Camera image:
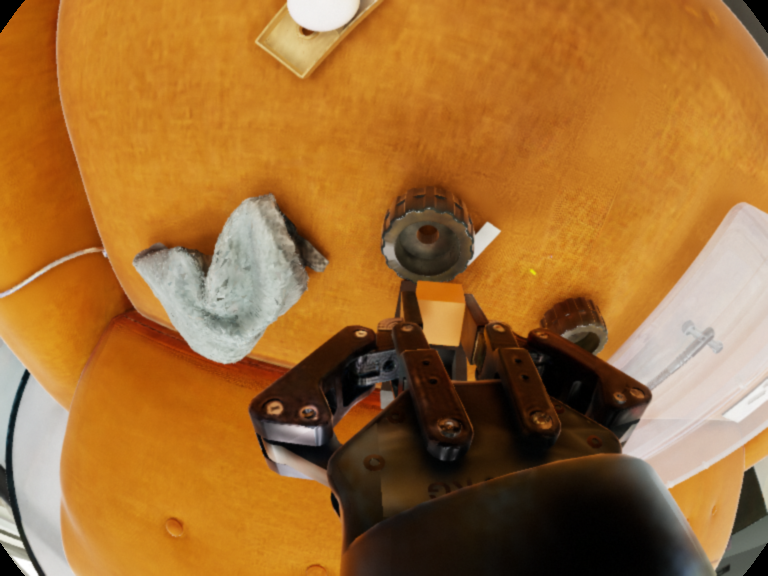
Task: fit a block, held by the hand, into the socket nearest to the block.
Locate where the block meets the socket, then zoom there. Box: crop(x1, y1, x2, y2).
crop(340, 260, 500, 420)
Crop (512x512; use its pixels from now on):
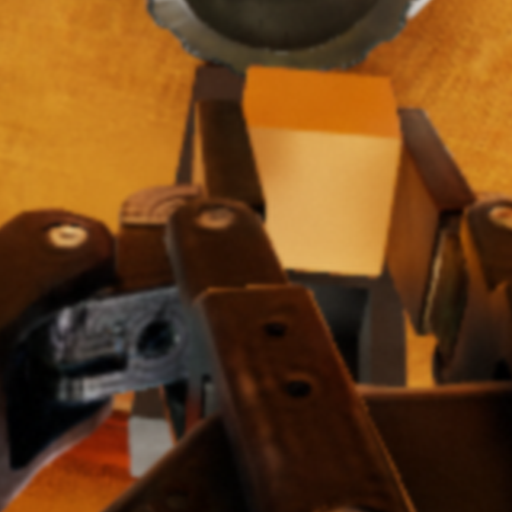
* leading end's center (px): (305, 232)
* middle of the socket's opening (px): (293, 340)
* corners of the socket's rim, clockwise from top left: (223, 275), (370, 288), (370, 410), (207, 396)
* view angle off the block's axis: 60 deg
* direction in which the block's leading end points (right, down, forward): [-0.03, 0.92, 0.39]
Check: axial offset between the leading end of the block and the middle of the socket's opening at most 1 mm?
no
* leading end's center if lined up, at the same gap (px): (306, 257)
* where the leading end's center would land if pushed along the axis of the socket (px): (293, 315)
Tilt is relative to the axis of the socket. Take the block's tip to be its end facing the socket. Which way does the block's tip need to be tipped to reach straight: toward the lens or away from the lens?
Away from the lens, by 15°.
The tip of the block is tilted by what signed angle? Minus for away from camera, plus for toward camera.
+15°
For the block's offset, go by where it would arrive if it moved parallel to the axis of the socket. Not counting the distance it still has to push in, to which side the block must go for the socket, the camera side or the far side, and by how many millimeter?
To the camera side, 6 mm.
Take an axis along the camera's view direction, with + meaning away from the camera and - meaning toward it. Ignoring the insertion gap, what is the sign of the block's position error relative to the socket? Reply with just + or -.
+
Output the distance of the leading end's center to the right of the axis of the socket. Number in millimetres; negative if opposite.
-1
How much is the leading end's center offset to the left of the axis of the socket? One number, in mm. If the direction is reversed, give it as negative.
1
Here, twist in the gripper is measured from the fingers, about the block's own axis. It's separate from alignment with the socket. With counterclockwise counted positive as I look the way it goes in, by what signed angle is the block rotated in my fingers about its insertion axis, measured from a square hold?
-9°
